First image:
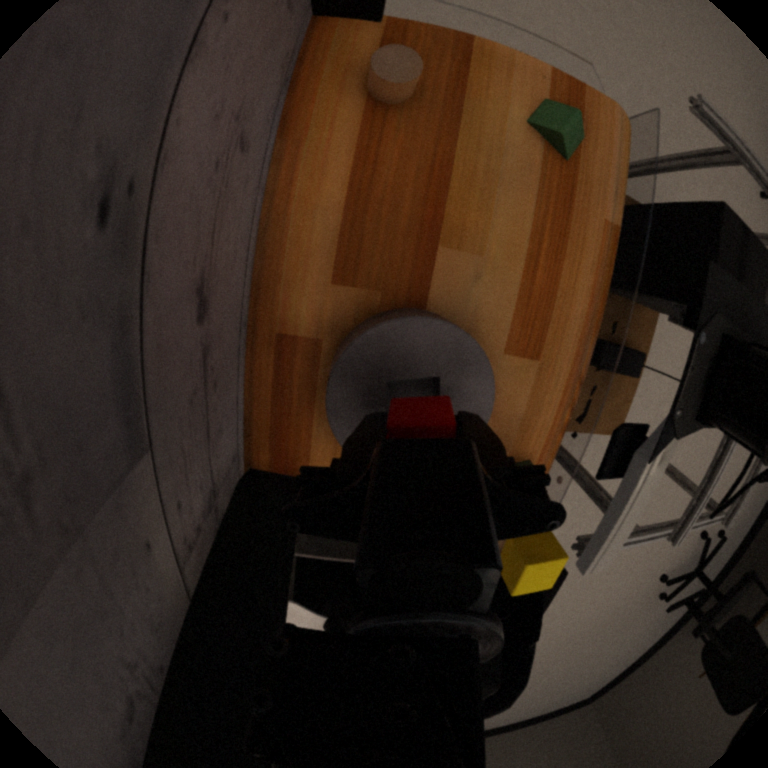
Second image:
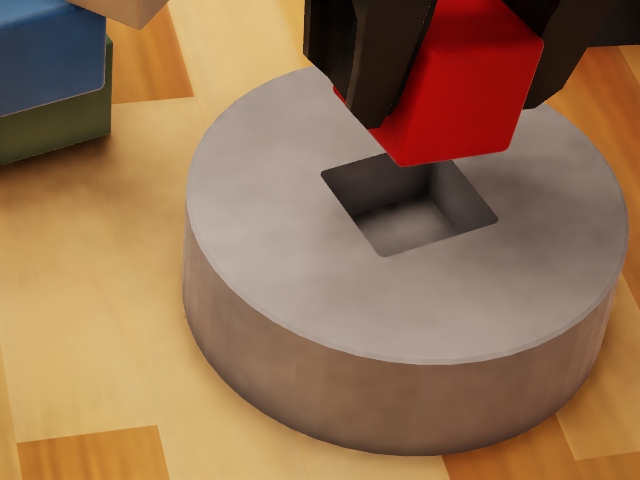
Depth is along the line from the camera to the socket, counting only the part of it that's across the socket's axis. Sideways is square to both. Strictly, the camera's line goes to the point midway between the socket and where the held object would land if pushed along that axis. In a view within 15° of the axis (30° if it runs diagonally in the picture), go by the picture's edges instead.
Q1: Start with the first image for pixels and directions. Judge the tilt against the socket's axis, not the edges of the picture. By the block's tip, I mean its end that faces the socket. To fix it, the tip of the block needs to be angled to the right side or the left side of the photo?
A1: It needs to be angled to the left side.

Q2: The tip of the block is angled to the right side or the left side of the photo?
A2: It is angled to the right side.

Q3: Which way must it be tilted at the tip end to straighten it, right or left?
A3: left

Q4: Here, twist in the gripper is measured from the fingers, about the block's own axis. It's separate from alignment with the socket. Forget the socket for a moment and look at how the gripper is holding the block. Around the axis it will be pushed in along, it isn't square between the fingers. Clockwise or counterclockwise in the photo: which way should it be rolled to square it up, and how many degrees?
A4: clockwise, 3 degrees

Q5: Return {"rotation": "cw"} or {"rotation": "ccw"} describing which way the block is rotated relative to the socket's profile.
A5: {"rotation": "ccw"}

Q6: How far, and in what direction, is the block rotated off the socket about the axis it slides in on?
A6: 2 degrees counterclockwise
